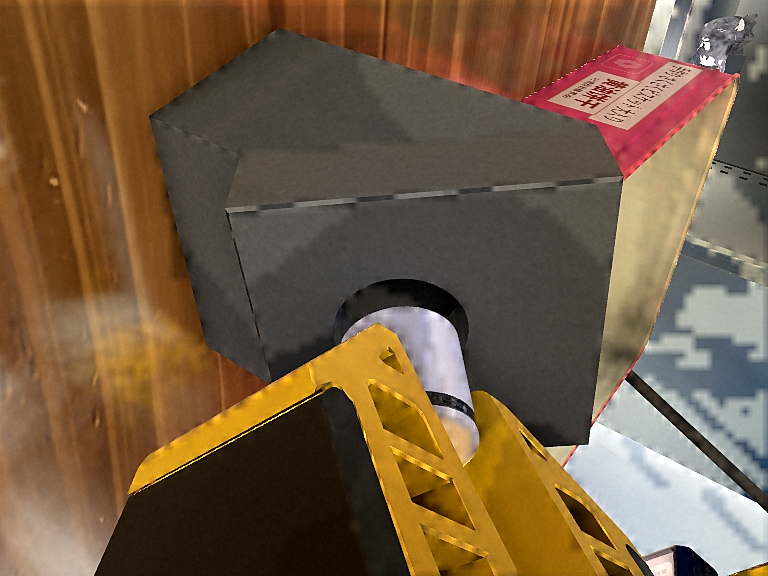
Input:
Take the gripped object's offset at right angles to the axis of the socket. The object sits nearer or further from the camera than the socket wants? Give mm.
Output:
Nearer, 1.7 mm.
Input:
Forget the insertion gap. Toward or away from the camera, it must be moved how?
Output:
Away from the camera
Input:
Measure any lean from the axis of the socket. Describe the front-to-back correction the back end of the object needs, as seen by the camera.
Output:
Leaning toward the camera
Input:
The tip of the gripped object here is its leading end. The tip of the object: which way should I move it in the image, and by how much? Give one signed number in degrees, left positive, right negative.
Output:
-4°
